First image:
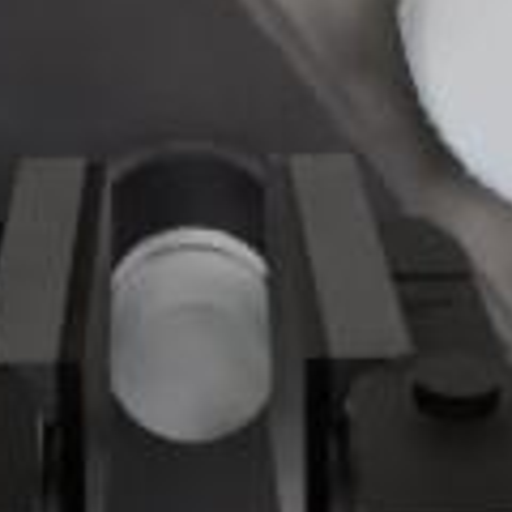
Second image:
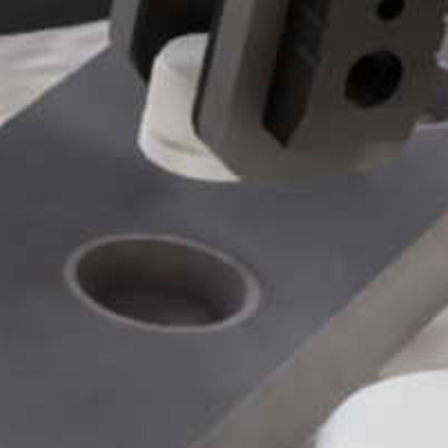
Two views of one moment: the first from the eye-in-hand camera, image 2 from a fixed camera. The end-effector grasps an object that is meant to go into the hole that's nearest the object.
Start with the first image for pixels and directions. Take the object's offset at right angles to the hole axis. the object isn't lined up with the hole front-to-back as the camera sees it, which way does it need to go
back, away from the camera
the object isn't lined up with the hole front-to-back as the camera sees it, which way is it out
forward, toward the camera
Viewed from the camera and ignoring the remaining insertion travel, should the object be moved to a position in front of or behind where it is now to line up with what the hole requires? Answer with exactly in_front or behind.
behind
